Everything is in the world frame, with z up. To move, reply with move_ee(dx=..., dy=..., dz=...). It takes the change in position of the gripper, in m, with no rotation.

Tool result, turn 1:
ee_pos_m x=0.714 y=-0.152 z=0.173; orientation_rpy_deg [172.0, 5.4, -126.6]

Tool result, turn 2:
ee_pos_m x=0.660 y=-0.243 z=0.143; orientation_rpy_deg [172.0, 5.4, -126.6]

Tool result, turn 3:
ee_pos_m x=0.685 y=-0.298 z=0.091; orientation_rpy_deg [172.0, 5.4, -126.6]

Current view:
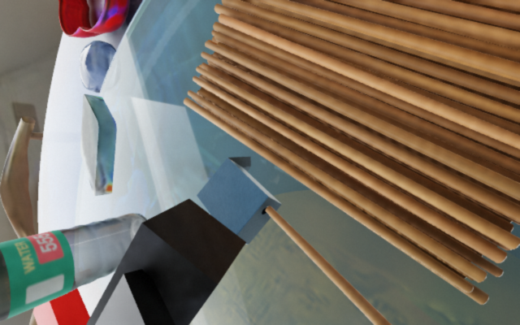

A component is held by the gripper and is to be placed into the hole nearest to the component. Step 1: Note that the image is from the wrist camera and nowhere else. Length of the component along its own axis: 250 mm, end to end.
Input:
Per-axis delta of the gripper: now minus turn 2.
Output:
x=0.025 y=-0.055 z=-0.052

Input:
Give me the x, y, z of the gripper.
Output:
x=0.685 y=-0.298 z=0.091

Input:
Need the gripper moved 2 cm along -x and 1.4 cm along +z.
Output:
move_ee(dx=-0.020, dy=0.000, dz=0.014)
